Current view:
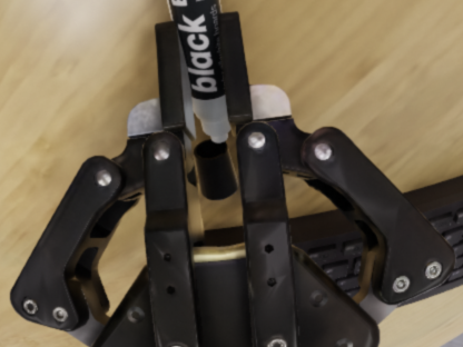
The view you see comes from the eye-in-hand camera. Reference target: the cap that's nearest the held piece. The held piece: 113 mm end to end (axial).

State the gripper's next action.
Tilt the held piece's rear end 5 degrees away from the viewer, pivoting on its leading end. Shift the held piece 4.8 mm to the left and 9.6 mm away from the viewer. Then push it straight in.
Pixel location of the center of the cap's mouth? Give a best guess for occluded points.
[210, 148]
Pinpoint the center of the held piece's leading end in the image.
[222, 151]
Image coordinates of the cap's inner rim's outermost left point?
[195, 151]
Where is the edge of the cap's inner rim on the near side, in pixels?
[212, 157]
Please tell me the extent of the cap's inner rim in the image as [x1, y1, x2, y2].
[195, 140, 224, 158]
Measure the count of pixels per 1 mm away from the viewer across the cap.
1.3
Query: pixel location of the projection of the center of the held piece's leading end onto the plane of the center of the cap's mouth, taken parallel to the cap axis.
[224, 159]
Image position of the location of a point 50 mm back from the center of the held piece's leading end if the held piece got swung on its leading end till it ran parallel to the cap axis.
[199, 41]
